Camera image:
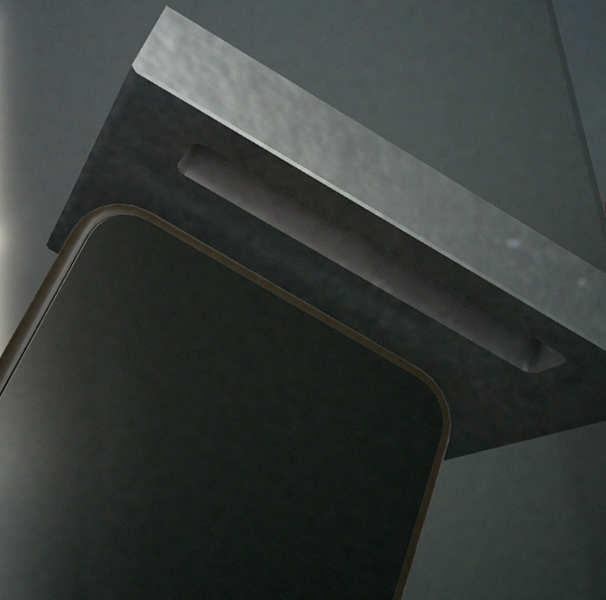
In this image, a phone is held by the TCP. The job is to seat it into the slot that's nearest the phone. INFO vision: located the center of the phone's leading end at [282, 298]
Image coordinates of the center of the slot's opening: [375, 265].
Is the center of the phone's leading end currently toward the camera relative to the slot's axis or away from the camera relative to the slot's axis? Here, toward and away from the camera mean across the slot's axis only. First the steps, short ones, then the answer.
Leading end at [282, 298], slot at [375, 265]
Gap along the axis ≈ 10.0 mm
Pushed straight in, it lands at [300, 253]
Its miss has a component of 15.1 px away from the camera
Scale that way ≈ 2.82 px/mm
Offset = 15.1 / 2.82 = 5.4 mm
=> Away
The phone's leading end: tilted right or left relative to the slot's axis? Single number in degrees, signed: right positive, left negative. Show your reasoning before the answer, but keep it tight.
Leading end at [282, 298]
50 mm back along its center line: [172, 559]
If it were straight, that would be at [173, 560]
The difference has a component of 1.7 px left
At about 6.38 px/mm, that's 1.7 / 6.38 = 0.3 mm
Its back end leans asin(0.3 / 50) = 0° that way
=> 0
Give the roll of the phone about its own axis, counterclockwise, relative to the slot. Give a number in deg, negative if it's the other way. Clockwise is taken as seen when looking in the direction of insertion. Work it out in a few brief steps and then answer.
Across its leading end, its midline runs from [121, 204] to [431, 384]
Matched to the slot, that would run from [120, 206] to [433, 384]
So it's rolled about 1° clockwise
=> -1
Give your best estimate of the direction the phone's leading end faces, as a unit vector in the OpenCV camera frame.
[0.38, -0.82, 0.42]
